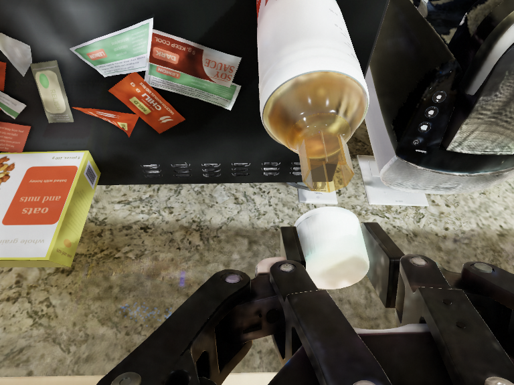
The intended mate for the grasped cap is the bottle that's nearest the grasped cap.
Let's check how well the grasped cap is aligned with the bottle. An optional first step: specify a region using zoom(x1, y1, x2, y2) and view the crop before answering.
zoom(230, 120, 430, 320)
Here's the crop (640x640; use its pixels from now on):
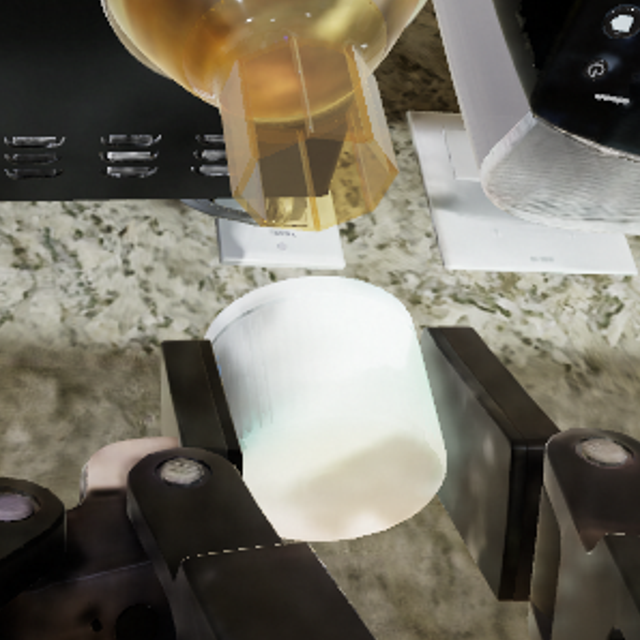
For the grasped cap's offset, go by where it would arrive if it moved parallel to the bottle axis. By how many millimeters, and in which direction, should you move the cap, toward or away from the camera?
1.9 mm toward the camera
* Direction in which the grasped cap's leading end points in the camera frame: [0.03, -0.69, 0.73]
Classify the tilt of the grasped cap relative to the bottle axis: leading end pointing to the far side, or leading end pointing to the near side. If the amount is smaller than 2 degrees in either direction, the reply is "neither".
Far side
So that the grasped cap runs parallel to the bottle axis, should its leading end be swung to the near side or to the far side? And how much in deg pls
11 degrees to the near side
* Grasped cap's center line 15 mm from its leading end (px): [318, 427]
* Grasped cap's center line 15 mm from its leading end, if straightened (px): [322, 437]
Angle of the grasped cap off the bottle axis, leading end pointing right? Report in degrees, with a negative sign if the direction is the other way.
+1
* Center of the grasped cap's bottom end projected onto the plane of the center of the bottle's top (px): [280, 198]
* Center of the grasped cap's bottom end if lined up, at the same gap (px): [344, 333]
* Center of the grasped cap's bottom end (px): [306, 346]
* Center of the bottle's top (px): [314, 185]
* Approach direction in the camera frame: [-0.04, -0.80, 0.60]
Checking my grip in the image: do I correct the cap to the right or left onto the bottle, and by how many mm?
Right, 5.8 mm
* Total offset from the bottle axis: 6.1 mm
